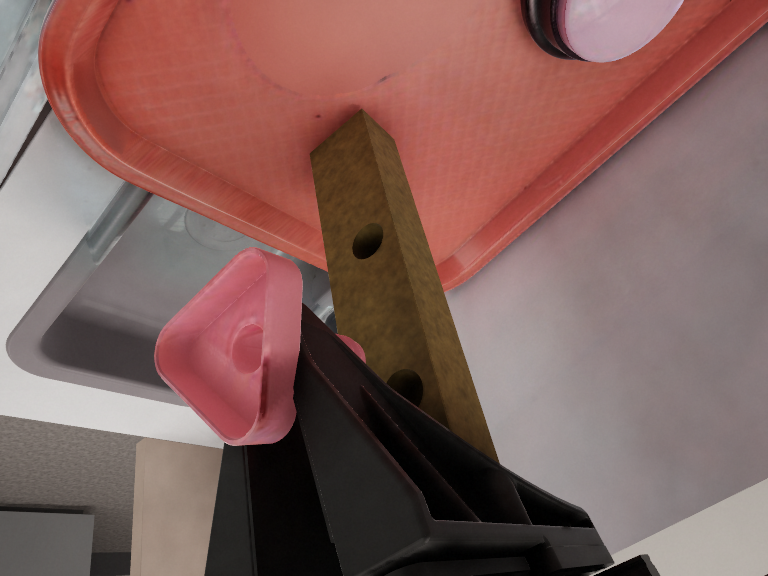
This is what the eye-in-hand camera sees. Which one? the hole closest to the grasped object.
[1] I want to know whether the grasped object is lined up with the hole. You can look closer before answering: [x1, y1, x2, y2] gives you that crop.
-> [150, 240, 440, 530]
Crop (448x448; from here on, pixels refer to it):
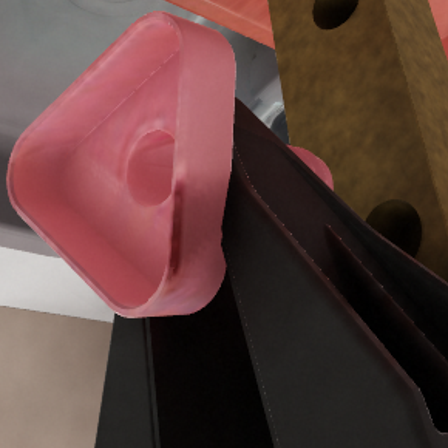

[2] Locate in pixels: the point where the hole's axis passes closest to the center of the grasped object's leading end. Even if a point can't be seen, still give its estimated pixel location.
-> [321, 211]

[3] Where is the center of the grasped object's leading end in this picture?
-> [308, 190]

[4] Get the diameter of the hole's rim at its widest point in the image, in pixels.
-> 79 px

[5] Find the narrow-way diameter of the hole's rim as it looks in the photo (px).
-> 60 px

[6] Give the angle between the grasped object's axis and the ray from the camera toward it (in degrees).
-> 38 degrees

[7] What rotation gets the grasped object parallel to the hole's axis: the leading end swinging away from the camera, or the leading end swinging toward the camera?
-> Toward

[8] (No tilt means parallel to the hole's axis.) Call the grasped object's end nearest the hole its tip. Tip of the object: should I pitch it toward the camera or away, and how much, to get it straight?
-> Toward, 9°

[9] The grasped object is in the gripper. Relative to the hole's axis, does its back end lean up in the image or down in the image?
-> Down

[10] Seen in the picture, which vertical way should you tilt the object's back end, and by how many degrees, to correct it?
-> Up, 8°

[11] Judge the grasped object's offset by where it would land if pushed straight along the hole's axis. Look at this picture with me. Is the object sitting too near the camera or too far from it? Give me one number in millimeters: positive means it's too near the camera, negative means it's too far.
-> -6 mm

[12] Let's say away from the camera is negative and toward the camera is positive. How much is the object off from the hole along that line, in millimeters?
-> -6 mm

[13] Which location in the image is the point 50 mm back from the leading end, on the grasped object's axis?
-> [130, 164]

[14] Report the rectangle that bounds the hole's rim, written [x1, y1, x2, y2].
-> [359, 199, 421, 276]

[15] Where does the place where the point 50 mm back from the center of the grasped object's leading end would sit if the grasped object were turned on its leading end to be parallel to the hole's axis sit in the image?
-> [120, 114]

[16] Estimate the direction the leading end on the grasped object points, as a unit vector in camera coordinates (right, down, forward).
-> [0.55, 0.21, 0.81]

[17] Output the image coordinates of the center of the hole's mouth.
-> [389, 237]

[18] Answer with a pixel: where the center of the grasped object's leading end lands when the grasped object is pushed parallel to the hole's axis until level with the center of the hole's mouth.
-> [375, 217]
